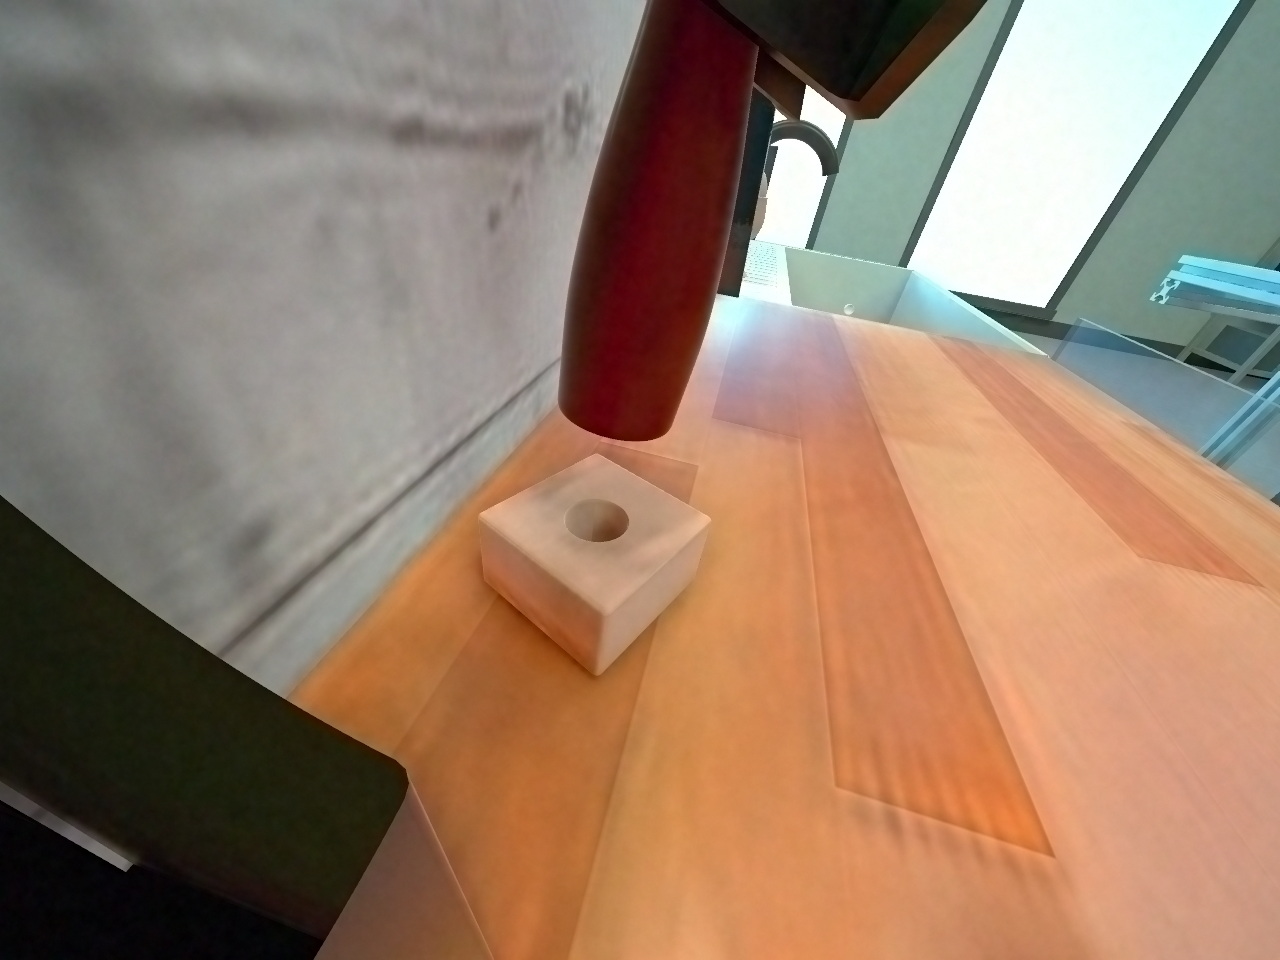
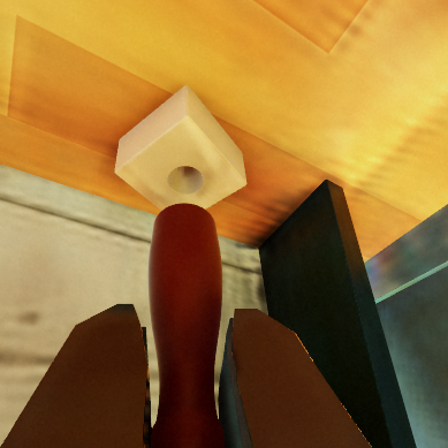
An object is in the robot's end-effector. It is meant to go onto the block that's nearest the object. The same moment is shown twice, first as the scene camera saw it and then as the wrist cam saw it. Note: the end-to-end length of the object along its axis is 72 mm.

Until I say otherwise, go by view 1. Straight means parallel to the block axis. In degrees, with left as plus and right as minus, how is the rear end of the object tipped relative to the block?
-6°
